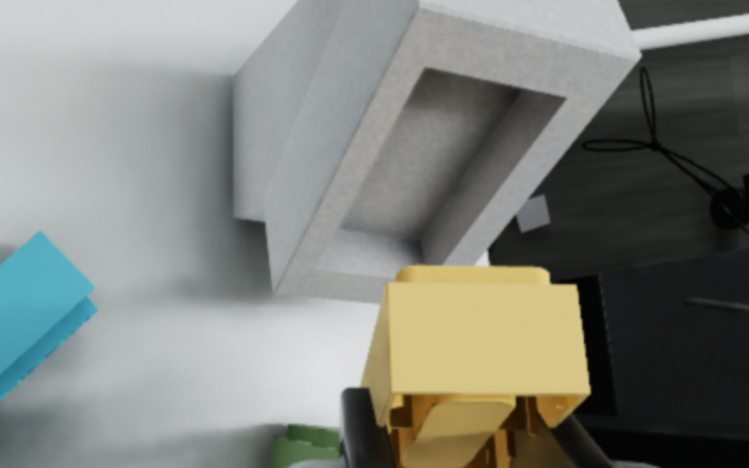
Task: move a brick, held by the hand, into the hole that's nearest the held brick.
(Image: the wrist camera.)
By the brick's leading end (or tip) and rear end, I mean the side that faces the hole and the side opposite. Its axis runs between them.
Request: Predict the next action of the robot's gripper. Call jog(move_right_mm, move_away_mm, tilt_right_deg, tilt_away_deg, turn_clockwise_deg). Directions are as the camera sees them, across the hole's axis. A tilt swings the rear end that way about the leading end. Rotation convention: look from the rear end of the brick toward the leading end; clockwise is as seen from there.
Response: jog(3.1, 2.6, 8, -7, 17)
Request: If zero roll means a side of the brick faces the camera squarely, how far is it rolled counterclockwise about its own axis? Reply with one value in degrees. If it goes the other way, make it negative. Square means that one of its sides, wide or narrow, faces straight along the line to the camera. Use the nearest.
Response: -12
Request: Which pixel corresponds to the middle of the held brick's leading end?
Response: (444, 334)
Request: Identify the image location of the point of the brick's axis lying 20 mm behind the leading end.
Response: (450, 429)
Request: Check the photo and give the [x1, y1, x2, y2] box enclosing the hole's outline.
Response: [314, 66, 567, 282]
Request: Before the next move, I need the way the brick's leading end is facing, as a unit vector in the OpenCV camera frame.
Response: [-0.01, -0.94, 0.35]
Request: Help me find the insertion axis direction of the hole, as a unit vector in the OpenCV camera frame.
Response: [-0.12, -0.87, 0.48]
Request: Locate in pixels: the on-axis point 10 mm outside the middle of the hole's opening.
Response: (435, 227)
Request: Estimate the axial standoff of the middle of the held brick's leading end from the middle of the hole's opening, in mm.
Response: 38.6 mm
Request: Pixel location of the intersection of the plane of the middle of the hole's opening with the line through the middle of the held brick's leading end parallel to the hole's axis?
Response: (412, 188)
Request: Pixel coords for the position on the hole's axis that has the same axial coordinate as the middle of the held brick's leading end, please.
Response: (461, 337)
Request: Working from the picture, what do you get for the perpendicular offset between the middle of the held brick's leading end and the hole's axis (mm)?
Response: 4.0 mm
